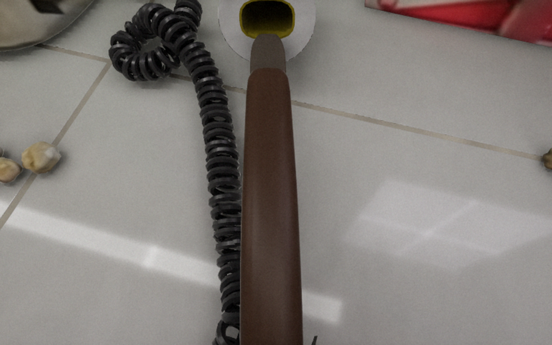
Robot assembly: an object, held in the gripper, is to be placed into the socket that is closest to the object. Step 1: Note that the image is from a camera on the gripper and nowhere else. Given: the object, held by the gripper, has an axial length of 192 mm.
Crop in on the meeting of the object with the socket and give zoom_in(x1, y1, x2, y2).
zoom_in(170, 0, 360, 190)
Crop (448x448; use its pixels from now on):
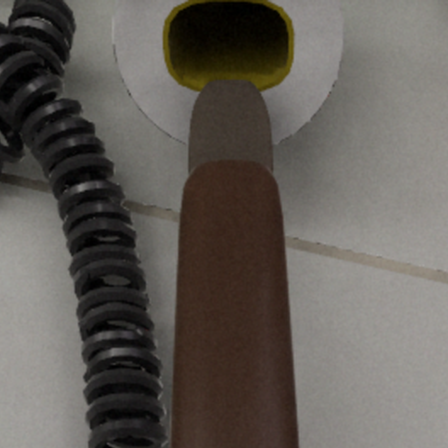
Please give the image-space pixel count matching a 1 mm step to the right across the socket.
5.3
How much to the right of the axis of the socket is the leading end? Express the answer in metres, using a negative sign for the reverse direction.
+0.0005
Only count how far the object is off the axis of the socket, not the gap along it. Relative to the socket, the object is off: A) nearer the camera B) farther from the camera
B
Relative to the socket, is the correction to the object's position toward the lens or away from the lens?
Toward the lens
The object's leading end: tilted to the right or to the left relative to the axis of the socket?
Left
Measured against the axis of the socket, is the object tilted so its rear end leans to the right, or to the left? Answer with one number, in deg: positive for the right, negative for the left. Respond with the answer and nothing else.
+2
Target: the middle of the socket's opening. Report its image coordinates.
(228, 47)
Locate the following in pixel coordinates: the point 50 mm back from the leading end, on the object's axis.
(232, 308)
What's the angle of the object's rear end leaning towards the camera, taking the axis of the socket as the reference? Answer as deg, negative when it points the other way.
-19
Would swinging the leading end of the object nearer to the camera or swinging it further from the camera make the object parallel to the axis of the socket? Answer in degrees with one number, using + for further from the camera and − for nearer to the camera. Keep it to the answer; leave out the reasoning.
+19
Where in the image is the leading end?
(229, 81)
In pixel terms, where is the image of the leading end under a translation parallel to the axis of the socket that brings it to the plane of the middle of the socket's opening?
(230, 69)
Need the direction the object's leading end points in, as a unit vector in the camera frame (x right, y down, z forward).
[-0.02, -0.90, 0.43]
